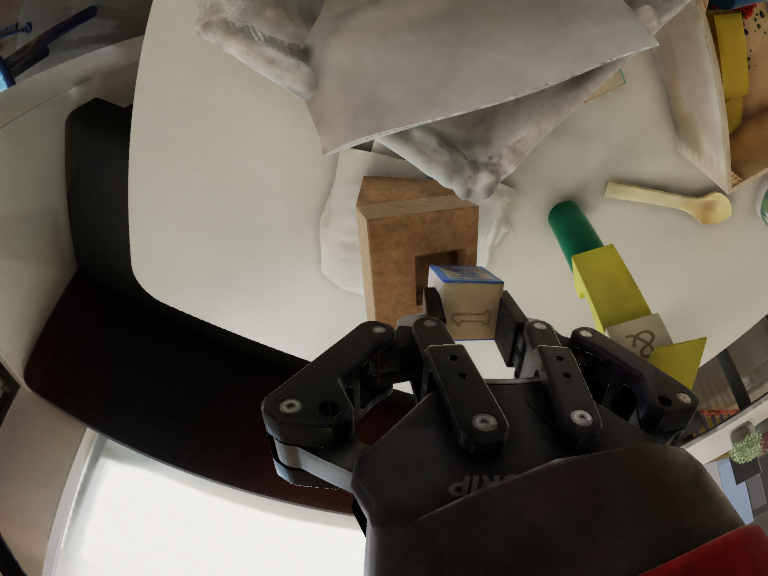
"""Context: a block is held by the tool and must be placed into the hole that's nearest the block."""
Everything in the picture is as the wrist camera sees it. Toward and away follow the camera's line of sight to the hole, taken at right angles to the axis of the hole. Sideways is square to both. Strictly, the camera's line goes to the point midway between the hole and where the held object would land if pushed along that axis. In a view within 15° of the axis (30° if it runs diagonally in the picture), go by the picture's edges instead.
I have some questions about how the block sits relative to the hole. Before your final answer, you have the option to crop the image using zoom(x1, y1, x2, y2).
zoom(380, 230, 530, 380)
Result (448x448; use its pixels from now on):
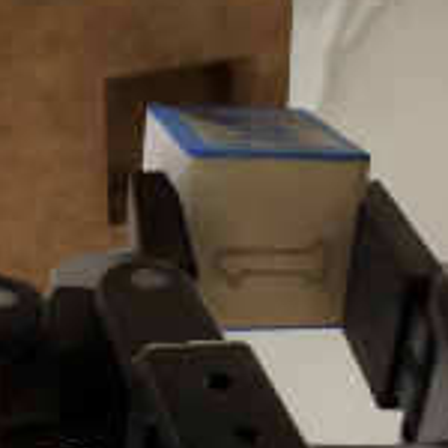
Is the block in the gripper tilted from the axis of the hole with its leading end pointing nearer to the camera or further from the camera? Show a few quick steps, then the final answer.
If it were straight, the block would be seen about 38° from end-on
It's seen about 24° from end-on
Its back end leans 38 - 24 = 14° nearer to the camera, so its leading end points further from the camera
=> further
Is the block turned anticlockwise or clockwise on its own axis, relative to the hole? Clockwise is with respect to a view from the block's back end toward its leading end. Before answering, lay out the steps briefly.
Across its leading end, its midline runs from (211, 262) to (228, 105)
Matched to the hole, that would run from (222, 261) to (217, 105)
So it's rolled about 8° clockwise
=> clockwise
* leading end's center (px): (220, 185)
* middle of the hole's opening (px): (183, 141)
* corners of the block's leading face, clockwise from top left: (146, 102), (306, 108), (286, 262), (133, 262)
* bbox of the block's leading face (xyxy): [133, 102, 306, 262]
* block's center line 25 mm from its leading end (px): (263, 234)
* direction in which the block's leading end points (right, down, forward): [-0.09, -0.30, 0.95]
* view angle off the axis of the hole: 35°
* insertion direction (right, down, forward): [-0.26, -0.44, 0.86]
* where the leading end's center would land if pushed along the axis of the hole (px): (188, 151)
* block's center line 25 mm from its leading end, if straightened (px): (284, 255)
